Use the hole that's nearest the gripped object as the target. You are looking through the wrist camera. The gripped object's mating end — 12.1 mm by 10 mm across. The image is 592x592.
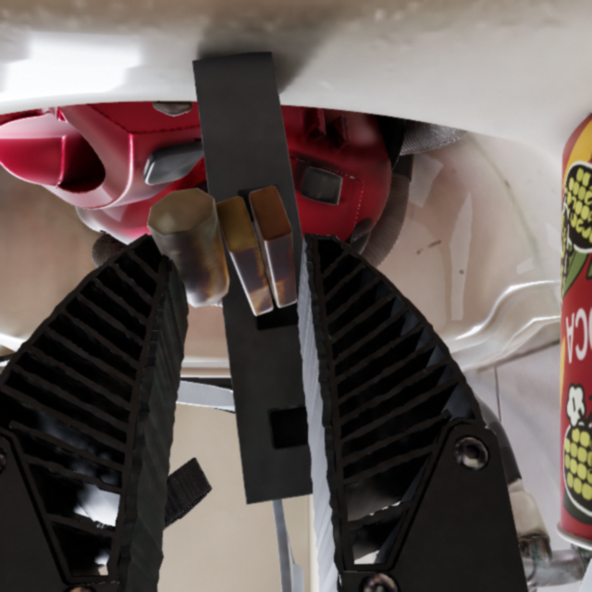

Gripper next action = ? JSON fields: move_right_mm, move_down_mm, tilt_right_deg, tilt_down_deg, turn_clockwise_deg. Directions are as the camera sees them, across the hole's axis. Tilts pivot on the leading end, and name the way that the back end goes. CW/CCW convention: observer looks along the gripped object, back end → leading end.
{"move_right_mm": 0.2, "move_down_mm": -0.1, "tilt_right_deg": -1, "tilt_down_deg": -1, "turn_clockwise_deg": 10}

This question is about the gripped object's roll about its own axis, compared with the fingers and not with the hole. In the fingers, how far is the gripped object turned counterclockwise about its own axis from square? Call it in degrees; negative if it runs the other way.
18
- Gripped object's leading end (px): [270, 292]
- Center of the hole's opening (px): [275, 308]
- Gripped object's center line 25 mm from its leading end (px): [264, 264]
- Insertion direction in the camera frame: [0.03, 0.26, 0.96]
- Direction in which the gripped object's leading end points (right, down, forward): [0.01, 0.25, 0.97]
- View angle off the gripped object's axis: 15°

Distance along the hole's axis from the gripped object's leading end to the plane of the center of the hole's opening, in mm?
Unclear when looking along the axis: about 3 to 22 mm. A look from the side would help.
